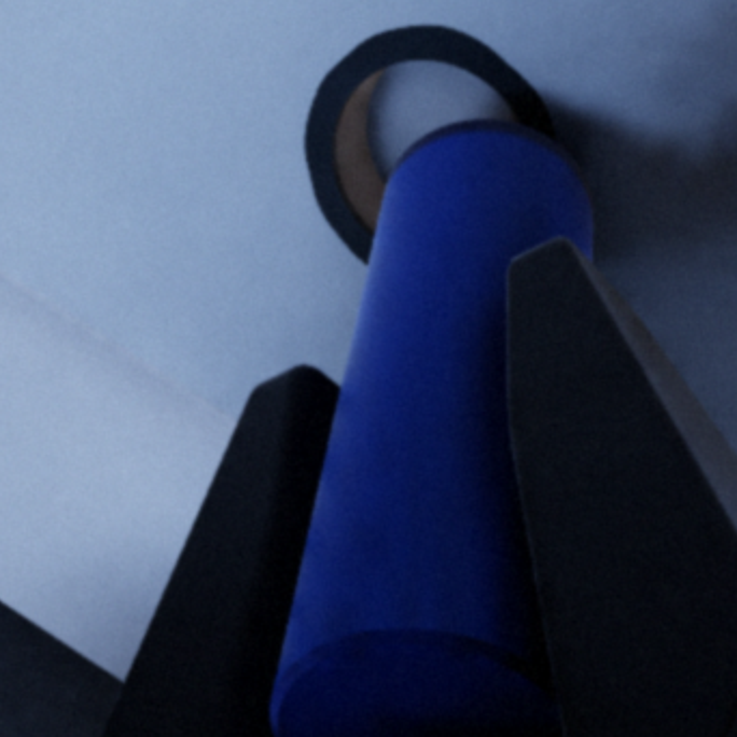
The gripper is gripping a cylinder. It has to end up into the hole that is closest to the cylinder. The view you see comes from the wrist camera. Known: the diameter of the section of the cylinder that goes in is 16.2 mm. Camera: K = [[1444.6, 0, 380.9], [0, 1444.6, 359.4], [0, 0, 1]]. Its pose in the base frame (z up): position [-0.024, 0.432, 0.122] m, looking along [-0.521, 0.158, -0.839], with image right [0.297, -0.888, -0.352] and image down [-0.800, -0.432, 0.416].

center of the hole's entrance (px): (429, 164)
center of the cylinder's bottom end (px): (487, 207)
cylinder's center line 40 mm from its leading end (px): (438, 594)
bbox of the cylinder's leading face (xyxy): [384, 116, 592, 291]
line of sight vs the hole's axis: 26°
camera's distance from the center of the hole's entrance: 11.8 cm
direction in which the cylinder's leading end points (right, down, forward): [0.13, -0.62, 0.77]
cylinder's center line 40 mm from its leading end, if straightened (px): (274, 448)
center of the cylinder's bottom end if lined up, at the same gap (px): (410, 182)
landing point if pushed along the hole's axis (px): (504, 189)
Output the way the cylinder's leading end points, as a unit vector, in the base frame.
[0.14, 0.28, -0.95]
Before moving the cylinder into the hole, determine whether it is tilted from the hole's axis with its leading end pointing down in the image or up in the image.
up
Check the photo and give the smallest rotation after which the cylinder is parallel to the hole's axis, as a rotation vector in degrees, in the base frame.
[-16, 8, 0]
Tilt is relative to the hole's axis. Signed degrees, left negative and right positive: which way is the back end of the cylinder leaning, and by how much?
+13°
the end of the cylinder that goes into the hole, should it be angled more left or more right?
right
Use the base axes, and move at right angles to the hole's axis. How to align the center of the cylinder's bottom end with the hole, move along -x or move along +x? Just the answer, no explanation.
-x
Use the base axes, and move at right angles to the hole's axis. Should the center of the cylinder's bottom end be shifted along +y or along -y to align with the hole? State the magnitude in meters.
+y, 0.006 m
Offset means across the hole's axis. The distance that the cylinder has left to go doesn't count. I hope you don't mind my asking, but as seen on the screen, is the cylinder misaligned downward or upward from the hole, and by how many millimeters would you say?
Downward, 1 mm
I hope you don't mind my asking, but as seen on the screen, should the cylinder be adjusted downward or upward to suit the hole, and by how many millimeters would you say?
Upward, 1 mm
